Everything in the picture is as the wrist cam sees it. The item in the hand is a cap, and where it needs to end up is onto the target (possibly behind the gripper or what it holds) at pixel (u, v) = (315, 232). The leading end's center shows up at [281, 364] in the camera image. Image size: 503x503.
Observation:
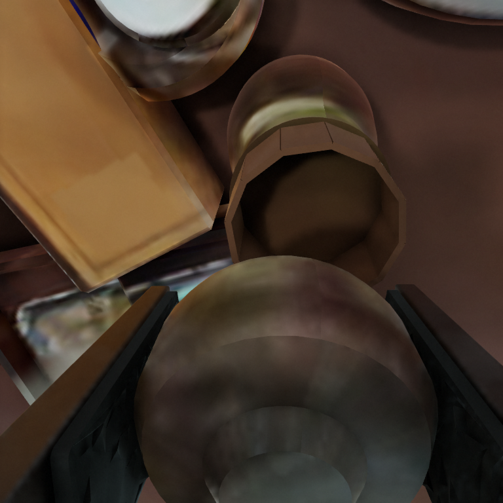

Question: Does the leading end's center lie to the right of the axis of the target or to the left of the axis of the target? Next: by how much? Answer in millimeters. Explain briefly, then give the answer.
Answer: Leading end at [281, 364], target at [315, 232]
Gap along the axis ≈ 23.2 mm
Pushed straight on, it lands at [281, 289]
Its miss has a component of 37.9 px to the left
Scale that way ≈ 4.79 px/mm
Offset = 37.9 / 4.79 = 7.9 mm
Answer: Left, 7.9 mm
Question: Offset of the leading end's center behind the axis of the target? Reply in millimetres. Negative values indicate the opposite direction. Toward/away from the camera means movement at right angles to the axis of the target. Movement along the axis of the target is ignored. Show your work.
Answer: Leading end at [281, 364], target at [315, 232]
Gap along the axis ≈ 23.2 mm
Pushed straight on, it lands at [281, 289]
Its miss has a component of 54.9 px away from the viewer
Scale that way ≈ 4.14 px/mm
Offset = 54.9 / 4.14 = 13.3 mm
Answer: 13.3
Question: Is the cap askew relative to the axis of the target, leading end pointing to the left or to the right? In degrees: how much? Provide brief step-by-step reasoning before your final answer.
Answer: Leading end at [281, 364]
20 mm back along its center line: [283, 458]
If it were straight, that would be at [282, 469]
The difference has a component of 2.8 px to the right
At about 7.64 px/mm, that's 2.8 / 7.64 = 0.4 mm
Its tail end leans asin(0.4 / 20) = 1° that way, so its leading end points to the left
Answer: Left, 1°
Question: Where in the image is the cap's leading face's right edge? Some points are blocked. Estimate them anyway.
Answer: [404, 357]
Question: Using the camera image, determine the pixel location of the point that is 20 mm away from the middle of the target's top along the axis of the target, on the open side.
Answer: [323, 285]
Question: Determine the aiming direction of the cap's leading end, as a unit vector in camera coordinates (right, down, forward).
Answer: [0.05, -0.38, 0.92]
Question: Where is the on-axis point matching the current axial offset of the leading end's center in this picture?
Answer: [325, 297]
